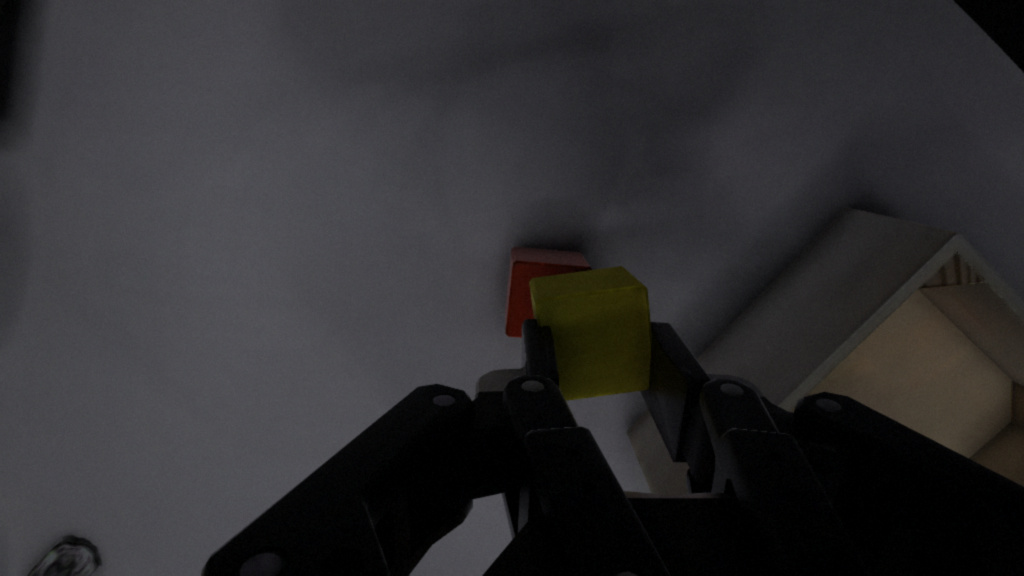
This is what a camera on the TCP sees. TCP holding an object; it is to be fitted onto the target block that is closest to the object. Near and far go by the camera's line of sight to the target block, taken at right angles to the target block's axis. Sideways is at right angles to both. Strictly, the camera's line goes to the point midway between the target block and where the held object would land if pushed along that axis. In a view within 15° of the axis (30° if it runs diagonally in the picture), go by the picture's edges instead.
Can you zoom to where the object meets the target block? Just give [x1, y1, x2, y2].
[470, 170, 700, 400]
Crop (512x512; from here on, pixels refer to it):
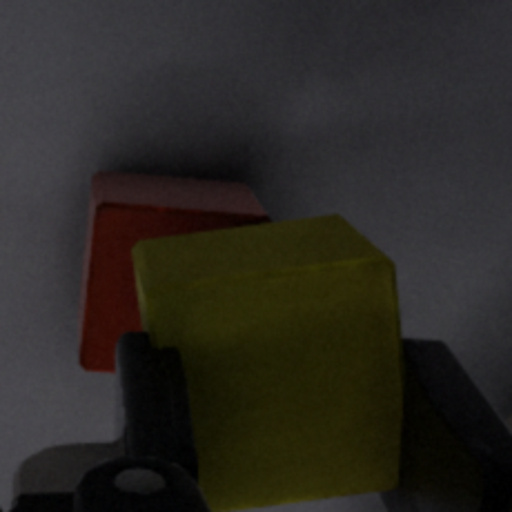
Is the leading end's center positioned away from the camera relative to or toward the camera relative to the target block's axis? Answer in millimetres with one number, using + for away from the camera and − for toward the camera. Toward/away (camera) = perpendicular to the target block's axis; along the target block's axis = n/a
-1.1
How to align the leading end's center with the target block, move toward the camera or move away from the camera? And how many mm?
away, 1.1 mm
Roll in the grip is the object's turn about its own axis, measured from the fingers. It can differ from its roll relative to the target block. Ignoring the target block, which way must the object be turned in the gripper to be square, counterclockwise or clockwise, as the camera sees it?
It must be turned clockwise in the gripper.
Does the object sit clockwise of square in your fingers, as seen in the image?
No
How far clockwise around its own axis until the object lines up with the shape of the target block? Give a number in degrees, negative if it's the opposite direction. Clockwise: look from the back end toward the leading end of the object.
13
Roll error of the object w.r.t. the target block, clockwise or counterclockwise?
counterclockwise
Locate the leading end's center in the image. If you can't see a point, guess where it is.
[249, 328]
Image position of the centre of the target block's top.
[175, 295]
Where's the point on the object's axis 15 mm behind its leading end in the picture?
[265, 360]
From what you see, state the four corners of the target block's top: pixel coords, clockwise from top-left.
[94, 201], [275, 216], [253, 386], [77, 372]
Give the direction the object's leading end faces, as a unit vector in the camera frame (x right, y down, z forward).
[-0.03, -0.23, 0.97]
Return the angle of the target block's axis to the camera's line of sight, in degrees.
17°
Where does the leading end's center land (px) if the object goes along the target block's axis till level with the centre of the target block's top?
[223, 271]
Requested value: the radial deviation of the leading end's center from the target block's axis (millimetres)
8.9 mm
